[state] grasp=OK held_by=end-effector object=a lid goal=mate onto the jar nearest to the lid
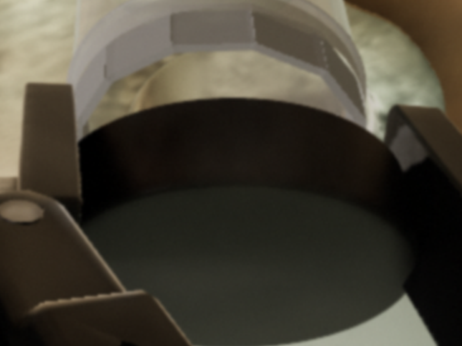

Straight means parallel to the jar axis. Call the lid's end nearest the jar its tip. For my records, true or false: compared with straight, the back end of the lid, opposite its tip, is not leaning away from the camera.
False
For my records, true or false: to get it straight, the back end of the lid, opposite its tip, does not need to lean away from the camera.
True
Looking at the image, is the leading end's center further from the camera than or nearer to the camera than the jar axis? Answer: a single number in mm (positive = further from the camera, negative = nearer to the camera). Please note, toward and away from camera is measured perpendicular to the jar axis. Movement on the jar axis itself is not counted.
1
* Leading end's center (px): (222, 194)
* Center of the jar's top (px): (217, 152)
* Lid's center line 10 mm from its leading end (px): (228, 258)
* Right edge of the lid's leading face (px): (403, 187)
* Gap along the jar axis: 8 mm
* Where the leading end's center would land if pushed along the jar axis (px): (218, 155)
